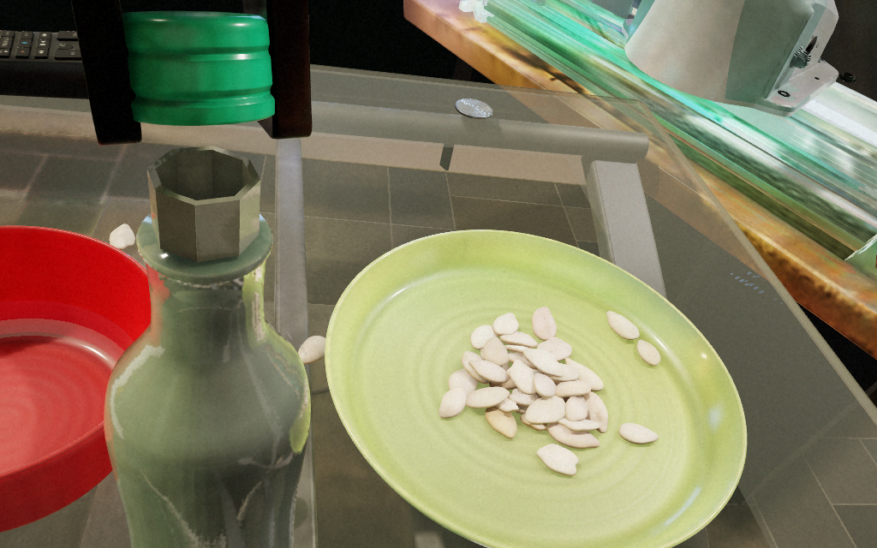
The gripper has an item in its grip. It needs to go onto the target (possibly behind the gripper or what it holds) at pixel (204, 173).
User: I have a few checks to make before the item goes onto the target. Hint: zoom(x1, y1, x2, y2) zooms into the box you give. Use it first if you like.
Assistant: zoom(20, 0, 360, 340)
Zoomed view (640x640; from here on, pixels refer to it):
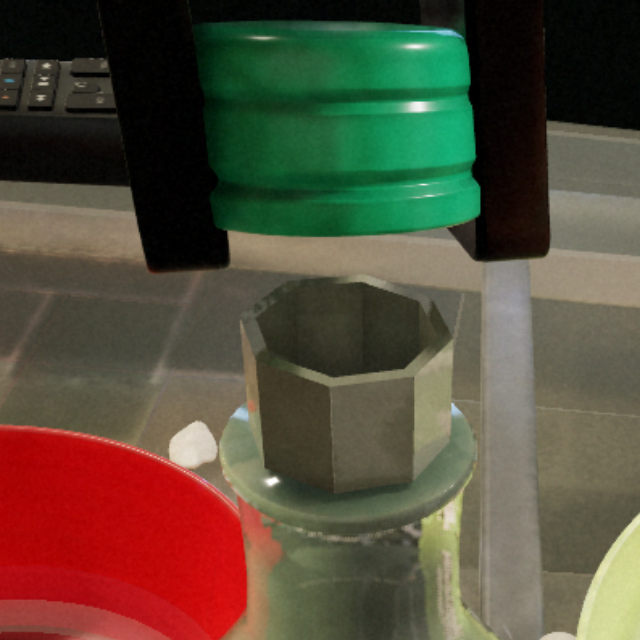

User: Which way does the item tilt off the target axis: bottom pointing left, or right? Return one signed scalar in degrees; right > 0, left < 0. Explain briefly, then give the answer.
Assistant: Bottom at (344, 215)
10 mm back along its center line: (334, 104)
If it were straight, that would be at (341, 115)
The difference has a component of 7.3 px left
At about 11.68 px/mm, that's 7.3 / 11.68 = 0.6 mm
Its top leans asin(0.6 / 10) = 3° that way, so its bottom points right
So: 3

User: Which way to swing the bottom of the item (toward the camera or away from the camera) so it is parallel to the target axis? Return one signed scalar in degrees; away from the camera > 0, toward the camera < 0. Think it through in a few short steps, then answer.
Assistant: If it were straight, the item would be seen about 61° from end-on
It's seen about 81° from end-on
Its top leans 81 - 61 = 20° away from the camera, so its bottom points toward the camera
So: 20

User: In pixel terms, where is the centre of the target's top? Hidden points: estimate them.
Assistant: (348, 327)

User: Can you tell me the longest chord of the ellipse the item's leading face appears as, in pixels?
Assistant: 285

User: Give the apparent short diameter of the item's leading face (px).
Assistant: 42

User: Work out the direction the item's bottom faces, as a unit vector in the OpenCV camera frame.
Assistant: [-0.02, 0.93, 0.36]

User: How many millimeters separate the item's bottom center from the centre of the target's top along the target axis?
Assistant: 12.4 mm

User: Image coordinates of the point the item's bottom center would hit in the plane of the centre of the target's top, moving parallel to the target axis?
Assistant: (347, 326)
